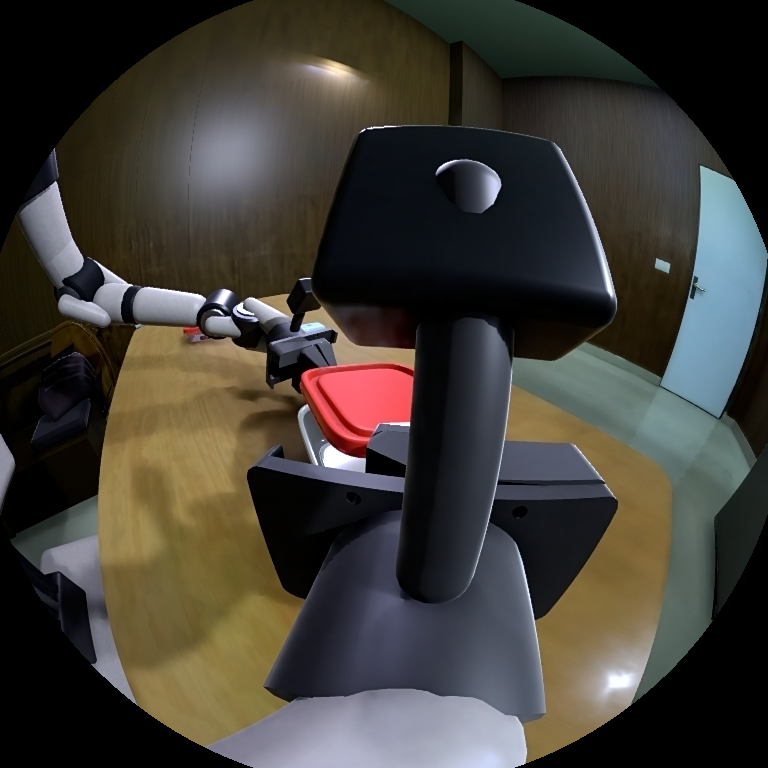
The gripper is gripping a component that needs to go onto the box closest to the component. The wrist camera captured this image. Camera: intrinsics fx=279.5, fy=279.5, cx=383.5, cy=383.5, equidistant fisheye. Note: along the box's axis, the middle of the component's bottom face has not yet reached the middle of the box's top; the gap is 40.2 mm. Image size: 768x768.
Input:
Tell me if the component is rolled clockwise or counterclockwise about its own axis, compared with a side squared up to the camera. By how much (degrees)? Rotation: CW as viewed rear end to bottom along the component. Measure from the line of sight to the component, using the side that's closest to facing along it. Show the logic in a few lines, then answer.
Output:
Across its bottom, its midline runs from [309, 408] to [439, 390]
Square to the camera, that would run from [310, 394] to [452, 402]
So it's rolled about 27° counterclockwise
Answer: counterclockwise, 27°
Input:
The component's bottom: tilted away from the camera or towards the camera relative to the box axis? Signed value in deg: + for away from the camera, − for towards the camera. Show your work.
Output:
Bottom at [381, 398]
10 mm back along its center line: [382, 387]
If it were straight, that would be at [382, 388]
The difference has a component of 1.1 px away from the camera
At about 0.62 px/mm, that's 1.1 / 0.62 = 1.8 mm
Its rear end leans asin(1.8 / 10) = 10° that way, so its bottom points towards the camera
Answer: -10
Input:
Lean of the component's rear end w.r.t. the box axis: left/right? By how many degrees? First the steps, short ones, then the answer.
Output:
Bottom at [381, 398]
10 mm back along its center line: [382, 387]
If it were straight, that would be at [382, 388]
The difference has a component of 0.1 px left
At about 1.23 px/mm, that's 0.1 / 1.23 = 0.1 mm
Its rear end leans asin(0.1 / 10) = 1° that way, so its bottom points right
Answer: left, 1°
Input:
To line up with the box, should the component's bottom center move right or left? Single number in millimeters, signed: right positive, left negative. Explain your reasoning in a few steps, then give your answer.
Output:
Bottom at [381, 398], box at [371, 436]
Gap along the axis ≈ 40.2 mm
Pushed straight on, it lands at [378, 436]
Its miss has a component of 7.8 px right
Scale that way ≈ 1.1 px/mm
Offset = 7.8 / 1.1 = 7.1 mm
Answer: -7.1
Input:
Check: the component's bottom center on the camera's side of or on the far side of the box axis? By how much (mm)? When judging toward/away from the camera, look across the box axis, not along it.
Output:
far side, 0.6 mm
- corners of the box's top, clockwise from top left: [292, 404], [392, 386], [473, 472], [334, 522]
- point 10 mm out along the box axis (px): [371, 427]
